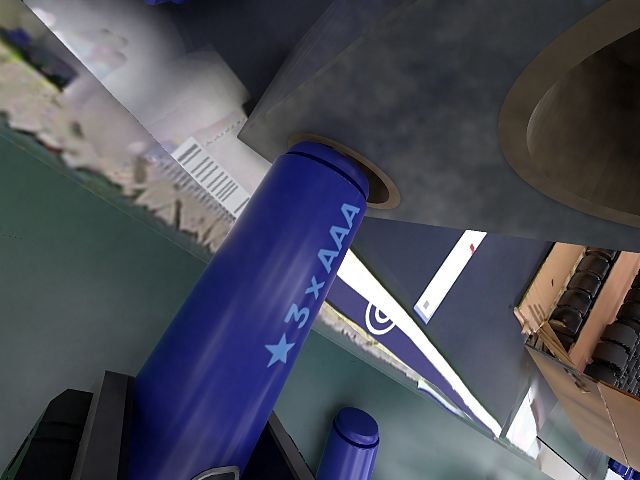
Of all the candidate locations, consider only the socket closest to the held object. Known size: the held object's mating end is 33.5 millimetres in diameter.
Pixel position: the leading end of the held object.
[331, 168]
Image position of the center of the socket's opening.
[342, 175]
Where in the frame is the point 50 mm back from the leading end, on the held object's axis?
[252, 310]
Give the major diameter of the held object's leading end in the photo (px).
88 px
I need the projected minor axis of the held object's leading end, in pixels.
36 px
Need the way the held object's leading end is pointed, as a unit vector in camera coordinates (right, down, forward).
[0.46, -0.87, 0.17]
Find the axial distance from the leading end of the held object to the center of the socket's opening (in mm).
1.5 mm
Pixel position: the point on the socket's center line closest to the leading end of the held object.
[340, 179]
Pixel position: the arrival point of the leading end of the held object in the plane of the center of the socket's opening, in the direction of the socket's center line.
[333, 164]
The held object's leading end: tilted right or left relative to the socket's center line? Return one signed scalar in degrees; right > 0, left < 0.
-1
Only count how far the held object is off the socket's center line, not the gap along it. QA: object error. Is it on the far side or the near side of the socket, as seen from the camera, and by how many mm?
Near side, 5.1 mm
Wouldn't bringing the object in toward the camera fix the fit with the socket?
No
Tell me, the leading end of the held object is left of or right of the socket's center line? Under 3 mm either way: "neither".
left
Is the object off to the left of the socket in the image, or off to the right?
It's off to the left.
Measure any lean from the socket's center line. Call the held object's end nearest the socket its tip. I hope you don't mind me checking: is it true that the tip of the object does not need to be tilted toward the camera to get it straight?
No
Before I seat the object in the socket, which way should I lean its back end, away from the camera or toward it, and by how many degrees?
Away from the camera, by 4 degrees.
